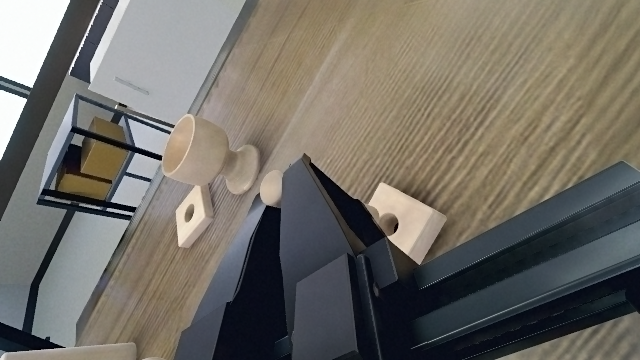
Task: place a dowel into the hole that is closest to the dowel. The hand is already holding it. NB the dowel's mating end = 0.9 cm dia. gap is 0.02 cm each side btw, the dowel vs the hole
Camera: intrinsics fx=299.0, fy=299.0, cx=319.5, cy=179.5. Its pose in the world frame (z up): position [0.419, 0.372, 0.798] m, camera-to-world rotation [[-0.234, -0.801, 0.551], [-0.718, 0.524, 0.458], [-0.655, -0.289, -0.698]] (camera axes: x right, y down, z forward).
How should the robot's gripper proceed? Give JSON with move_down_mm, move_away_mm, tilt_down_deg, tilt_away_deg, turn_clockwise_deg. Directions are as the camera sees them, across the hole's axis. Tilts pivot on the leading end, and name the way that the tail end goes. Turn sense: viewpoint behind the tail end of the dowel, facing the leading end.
{"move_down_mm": -0.2, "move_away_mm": 4.1, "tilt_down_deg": -1, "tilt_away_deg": 4, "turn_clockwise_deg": 0}
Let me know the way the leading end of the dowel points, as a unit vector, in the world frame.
[0.07, 0.03, -1.00]
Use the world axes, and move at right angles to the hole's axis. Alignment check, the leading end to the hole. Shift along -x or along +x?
+x
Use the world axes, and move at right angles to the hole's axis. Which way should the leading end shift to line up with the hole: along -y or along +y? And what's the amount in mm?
+y, 3 mm
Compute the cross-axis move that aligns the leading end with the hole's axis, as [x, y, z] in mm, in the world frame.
[3.0, 2.7, 0.0]
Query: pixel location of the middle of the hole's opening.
(387,224)
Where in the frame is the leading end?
(368,217)
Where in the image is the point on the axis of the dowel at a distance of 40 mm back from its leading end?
(296,194)
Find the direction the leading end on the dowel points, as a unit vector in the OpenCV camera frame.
[0.61, 0.25, 0.75]
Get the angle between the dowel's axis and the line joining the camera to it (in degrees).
30 degrees
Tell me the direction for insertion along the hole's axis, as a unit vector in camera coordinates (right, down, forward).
[0.66, 0.29, 0.70]
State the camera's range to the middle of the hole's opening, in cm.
13.2 cm
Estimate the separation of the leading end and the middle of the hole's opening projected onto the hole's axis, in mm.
20 mm
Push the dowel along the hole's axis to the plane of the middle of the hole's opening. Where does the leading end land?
(395,227)
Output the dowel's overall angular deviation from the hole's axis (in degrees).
4 degrees
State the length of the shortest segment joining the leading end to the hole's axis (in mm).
4 mm
